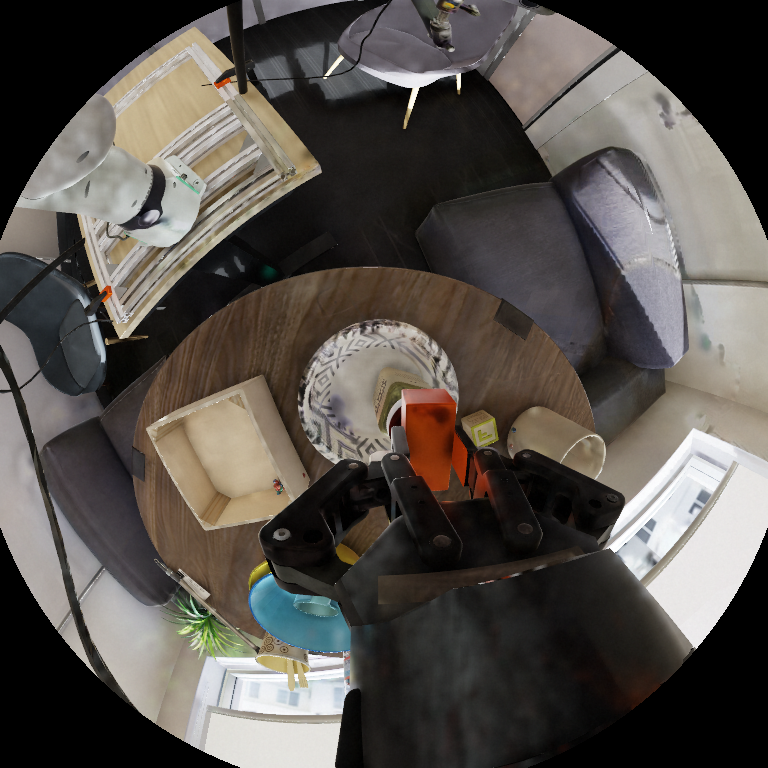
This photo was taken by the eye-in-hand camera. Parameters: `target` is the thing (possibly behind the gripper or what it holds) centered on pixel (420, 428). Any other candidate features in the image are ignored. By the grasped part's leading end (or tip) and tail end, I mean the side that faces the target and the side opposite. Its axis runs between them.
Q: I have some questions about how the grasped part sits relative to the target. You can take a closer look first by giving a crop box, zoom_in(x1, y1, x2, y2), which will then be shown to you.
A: zoom_in(360, 360, 480, 480)
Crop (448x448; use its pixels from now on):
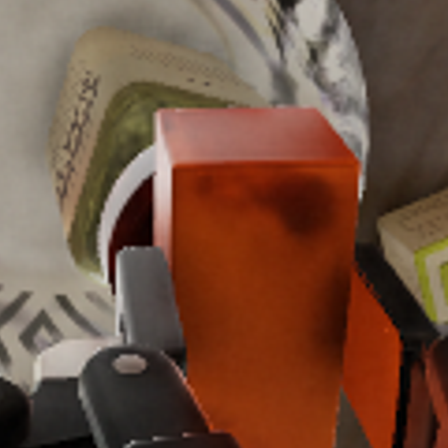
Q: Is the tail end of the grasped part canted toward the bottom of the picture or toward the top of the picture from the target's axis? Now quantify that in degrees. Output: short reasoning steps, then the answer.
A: Leading end at (232, 263)
20 mm back along its center line: (249, 315)
If it were straight, that would be at (260, 308)
The difference has a component of 5.8 px toward the bottom of the picture
At about 5.56 px/mm, that's 5.8 / 5.56 = 1.0 mm
Its tail end leans asin(1.0 / 20) = 3° that way, so its leading end points toward the top of the picture
Answer: 3° down
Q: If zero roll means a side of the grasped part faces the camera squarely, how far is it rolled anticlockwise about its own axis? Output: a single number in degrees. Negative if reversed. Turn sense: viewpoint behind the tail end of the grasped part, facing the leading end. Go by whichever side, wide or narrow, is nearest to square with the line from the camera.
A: -19
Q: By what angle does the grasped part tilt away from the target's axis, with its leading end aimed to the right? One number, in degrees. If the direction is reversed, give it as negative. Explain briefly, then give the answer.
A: Leading end at (232, 263)
20 mm back along its center line: (249, 315)
If it were straight, that would be at (260, 308)
The difference has a component of 10.1 px to the left
At about 5.93 px/mm, that's 10.1 / 5.93 = 1.7 mm
Its tail end leans asin(1.7 / 20) = 5° that way, so its leading end points to the right
Answer: +5
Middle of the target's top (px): (225, 257)
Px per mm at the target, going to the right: 5.3
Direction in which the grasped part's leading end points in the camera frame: [-0.02, -0.27, 0.96]
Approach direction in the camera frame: [-0.11, -0.22, 0.97]
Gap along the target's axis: 3.0 mm
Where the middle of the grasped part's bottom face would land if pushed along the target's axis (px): (228, 257)
